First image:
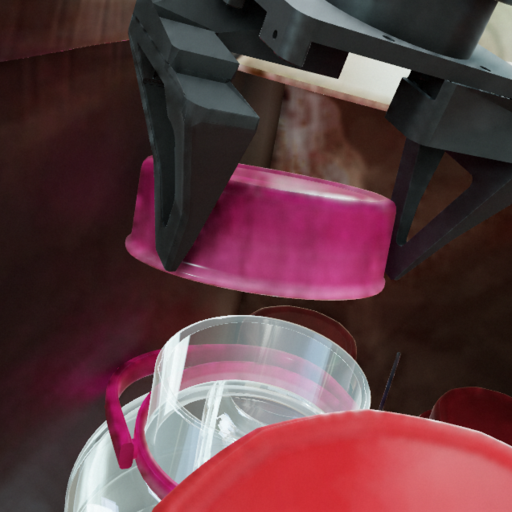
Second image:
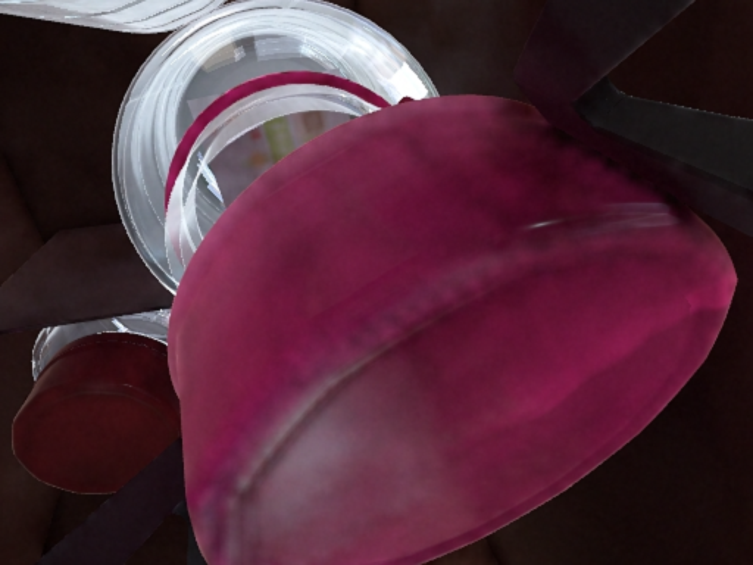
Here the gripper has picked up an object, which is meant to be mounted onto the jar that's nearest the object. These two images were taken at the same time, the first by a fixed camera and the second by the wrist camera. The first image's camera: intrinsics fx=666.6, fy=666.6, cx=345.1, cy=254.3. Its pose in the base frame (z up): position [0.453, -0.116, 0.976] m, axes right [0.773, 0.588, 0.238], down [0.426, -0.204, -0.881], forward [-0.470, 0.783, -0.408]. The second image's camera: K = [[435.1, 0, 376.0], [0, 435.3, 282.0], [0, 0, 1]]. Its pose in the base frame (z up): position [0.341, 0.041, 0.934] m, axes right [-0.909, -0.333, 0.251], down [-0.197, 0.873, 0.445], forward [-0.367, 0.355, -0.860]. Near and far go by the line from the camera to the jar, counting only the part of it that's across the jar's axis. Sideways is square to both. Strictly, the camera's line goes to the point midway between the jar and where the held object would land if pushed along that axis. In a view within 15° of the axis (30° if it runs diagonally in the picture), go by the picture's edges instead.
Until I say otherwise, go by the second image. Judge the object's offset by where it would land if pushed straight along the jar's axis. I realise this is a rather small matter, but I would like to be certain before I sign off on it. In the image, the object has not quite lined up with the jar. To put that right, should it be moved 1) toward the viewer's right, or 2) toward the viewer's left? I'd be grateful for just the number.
2
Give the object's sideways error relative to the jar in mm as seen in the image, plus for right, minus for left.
+13.8 mm
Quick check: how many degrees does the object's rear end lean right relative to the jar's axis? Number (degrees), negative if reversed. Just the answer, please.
1
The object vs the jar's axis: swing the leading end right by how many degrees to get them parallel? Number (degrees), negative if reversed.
1
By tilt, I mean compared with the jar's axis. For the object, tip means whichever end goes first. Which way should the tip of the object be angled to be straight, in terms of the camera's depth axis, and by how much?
Away from the camera, 15°
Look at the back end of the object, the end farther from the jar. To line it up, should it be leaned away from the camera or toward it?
Toward it
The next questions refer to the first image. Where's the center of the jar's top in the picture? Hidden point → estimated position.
[267, 372]
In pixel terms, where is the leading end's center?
[258, 262]
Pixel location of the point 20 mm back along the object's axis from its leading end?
[266, 216]
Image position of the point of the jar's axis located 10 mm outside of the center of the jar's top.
[271, 355]
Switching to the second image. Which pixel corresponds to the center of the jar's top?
[322, 250]
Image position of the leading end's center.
[412, 323]
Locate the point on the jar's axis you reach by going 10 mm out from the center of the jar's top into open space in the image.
[326, 261]
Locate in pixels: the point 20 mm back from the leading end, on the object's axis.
[450, 387]
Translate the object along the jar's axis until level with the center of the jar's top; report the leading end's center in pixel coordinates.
[364, 245]
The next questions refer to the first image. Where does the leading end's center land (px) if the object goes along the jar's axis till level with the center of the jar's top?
[237, 361]
